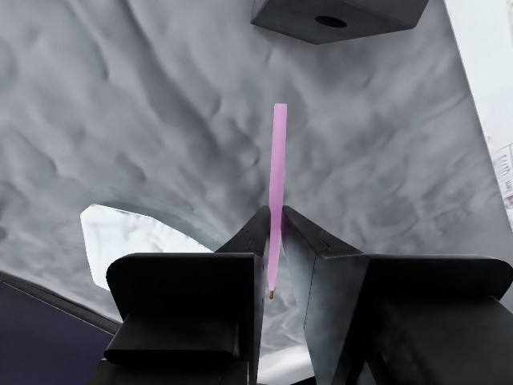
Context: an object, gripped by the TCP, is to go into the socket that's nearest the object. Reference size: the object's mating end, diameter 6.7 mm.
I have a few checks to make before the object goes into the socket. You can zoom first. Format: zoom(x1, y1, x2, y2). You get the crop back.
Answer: zoom(150, 0, 410, 260)
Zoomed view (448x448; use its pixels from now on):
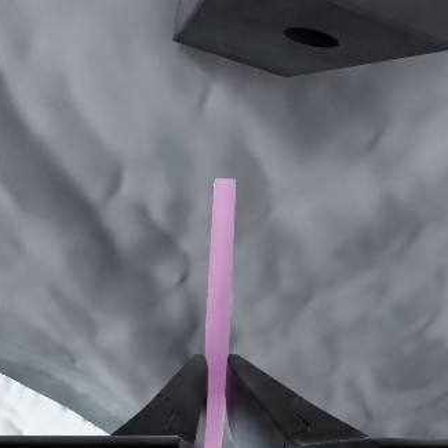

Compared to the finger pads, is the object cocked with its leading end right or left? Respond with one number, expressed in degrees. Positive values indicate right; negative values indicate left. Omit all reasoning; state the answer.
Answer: 0

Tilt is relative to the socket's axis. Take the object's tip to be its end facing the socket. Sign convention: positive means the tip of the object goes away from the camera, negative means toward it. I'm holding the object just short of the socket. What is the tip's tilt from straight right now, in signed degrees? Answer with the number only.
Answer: 6

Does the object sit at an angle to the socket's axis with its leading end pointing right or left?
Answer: left

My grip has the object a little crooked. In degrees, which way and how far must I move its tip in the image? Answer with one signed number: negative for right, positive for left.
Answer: -14°

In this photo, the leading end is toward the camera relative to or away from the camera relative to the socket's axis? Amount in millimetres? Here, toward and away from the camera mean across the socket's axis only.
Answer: 2 mm toward

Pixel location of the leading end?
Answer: (225, 178)

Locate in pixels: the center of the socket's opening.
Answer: (310, 38)

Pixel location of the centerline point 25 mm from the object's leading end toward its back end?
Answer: (220, 276)

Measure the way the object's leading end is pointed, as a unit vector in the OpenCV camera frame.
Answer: [0.00, -0.91, -0.41]

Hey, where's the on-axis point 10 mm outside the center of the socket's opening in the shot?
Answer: (292, 95)

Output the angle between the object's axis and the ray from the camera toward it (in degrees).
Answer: 90

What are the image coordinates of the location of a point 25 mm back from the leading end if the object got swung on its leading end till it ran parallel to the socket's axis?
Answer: (200, 270)

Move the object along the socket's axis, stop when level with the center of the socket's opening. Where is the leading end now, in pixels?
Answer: (266, 24)
